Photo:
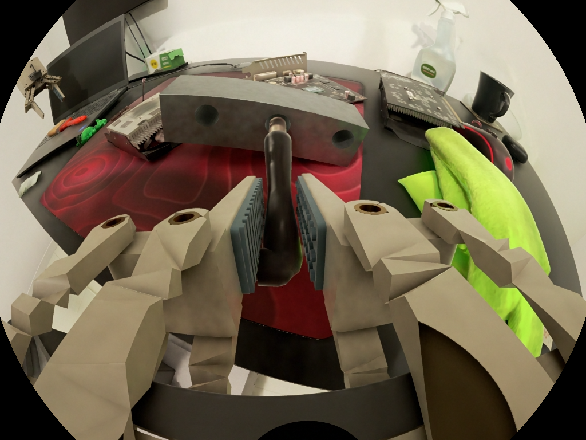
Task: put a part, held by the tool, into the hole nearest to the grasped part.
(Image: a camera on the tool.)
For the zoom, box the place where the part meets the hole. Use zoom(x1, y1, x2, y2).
zoom(220, 80, 320, 180)
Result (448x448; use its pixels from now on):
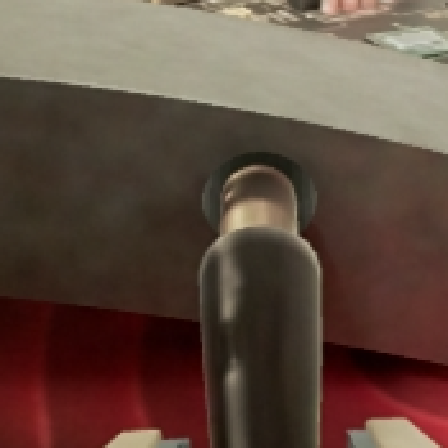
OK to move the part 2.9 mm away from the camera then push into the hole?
Yes. It's already straight, so go ahead.
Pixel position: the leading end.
(258, 191)
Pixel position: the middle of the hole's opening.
(259, 201)
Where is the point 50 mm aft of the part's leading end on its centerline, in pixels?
(259, 407)
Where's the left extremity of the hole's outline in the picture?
(202, 202)
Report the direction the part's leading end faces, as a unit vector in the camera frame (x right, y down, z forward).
[-0.06, -0.82, 0.57]
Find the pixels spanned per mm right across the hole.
6.4
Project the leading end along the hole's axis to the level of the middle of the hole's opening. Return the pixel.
(258, 185)
